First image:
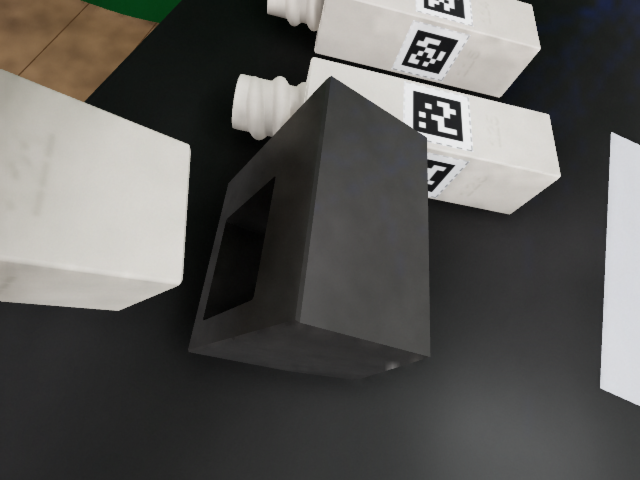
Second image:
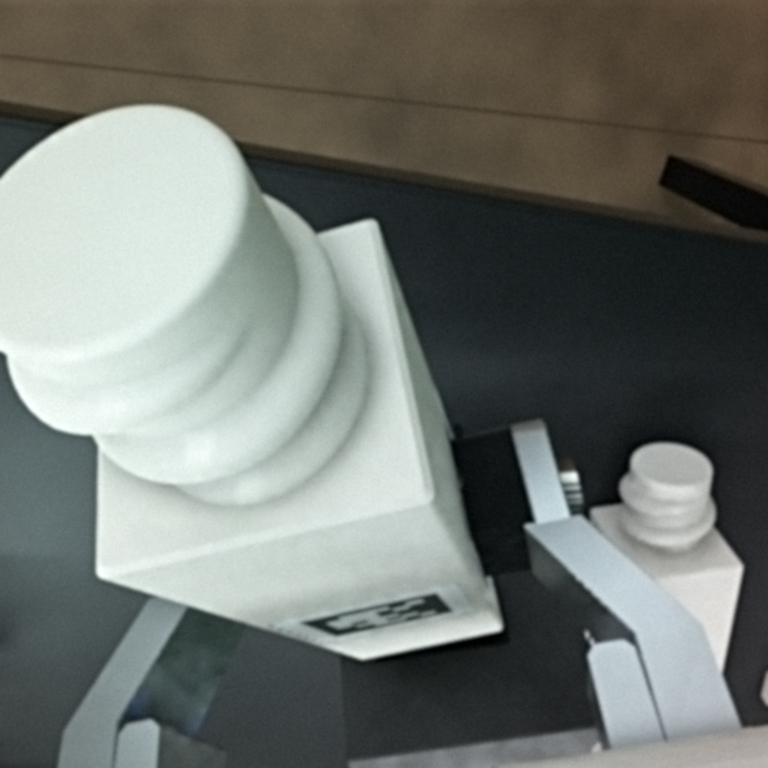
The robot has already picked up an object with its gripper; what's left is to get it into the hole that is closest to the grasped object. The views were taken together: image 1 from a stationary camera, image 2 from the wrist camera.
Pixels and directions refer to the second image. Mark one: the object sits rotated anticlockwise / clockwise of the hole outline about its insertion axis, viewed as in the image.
anticlockwise

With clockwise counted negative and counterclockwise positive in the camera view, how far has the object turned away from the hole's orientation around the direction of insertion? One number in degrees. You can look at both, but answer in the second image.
+1.7°

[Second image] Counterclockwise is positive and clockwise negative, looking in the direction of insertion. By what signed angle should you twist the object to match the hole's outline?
-1.7°

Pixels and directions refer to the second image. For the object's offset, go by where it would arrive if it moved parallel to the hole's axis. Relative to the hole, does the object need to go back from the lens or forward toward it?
Back from the lens, 6 mm.

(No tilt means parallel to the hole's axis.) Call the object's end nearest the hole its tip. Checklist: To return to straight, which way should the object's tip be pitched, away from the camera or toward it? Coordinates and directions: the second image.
The tip should be pitched 12.6° toward the camera.

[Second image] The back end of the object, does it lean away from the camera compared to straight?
No

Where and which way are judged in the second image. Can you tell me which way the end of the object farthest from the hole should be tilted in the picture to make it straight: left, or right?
Right

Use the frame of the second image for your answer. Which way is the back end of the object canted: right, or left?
It's canted left.

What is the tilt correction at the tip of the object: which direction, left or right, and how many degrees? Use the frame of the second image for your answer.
Left, 8.8°

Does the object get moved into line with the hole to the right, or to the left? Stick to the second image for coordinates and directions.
right

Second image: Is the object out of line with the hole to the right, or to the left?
left

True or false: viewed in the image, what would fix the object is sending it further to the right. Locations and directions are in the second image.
True
